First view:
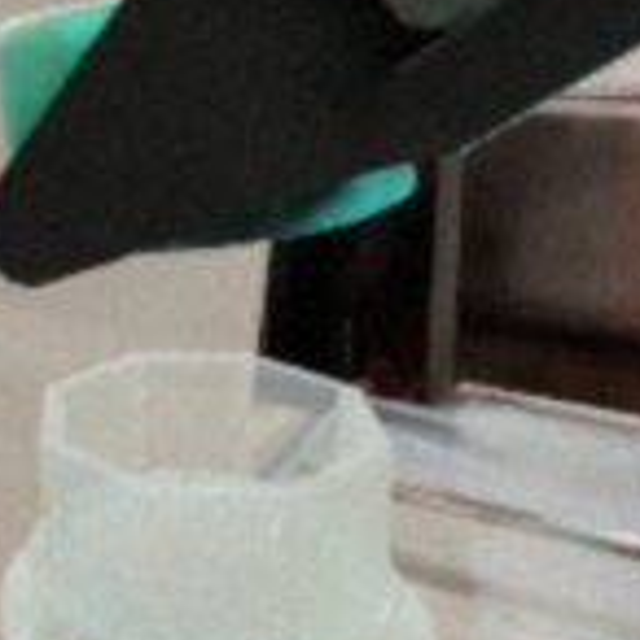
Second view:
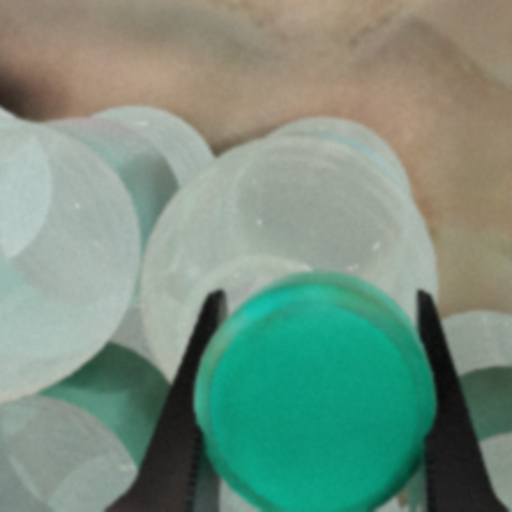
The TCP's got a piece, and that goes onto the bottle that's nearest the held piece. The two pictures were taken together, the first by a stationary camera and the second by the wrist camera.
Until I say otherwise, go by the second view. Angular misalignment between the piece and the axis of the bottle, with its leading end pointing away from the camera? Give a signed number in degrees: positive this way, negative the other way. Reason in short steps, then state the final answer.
Leading end at [320, 377]
10 mm back along its center line: [316, 393]
If it were straight, that would be at [316, 402]
The difference has a component of 8.0 px towards the camera
At about 7.29 px/mm, that's 8.0 / 7.29 = 1.1 mm
Its tail end leans asin(1.1 / 10) = 6° that way, so its leading end points away from the camera
Answer: +6

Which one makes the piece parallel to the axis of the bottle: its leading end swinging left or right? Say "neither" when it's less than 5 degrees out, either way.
neither

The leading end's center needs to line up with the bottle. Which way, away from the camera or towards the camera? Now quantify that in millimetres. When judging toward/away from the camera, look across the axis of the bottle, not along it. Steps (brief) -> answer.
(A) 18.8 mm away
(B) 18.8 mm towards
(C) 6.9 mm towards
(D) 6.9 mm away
The second view: leading end at [320, 377], bottle at [252, 373]
The first view: leading end at [205, 205], bottle at [203, 413]
Let g be the gap along the axis, d the offset away from the second view's camera, and s the offset to the right in the second view
s ≈ 10.0 mm
In the second view it looks -3.1 mm out along the axis: 0.34 g + 0.94 d - 0.1 s = -3.1
In the first view it looks 16.9 mm out along the axis: 0.91 g - 0.25 d + 0.34 s = 16.9
Solving: g = 12.9 mm, d = -6.9 mm
Answer: D

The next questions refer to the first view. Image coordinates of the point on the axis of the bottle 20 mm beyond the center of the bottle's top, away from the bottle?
[201, 150]

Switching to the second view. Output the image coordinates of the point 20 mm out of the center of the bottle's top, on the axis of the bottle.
[233, 419]

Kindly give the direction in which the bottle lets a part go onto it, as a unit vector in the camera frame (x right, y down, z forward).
[0.11, -0.11, 0.99]

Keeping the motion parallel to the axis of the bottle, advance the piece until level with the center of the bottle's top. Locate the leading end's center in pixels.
[325, 351]

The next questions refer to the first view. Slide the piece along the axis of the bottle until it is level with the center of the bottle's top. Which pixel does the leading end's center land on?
[206, 352]
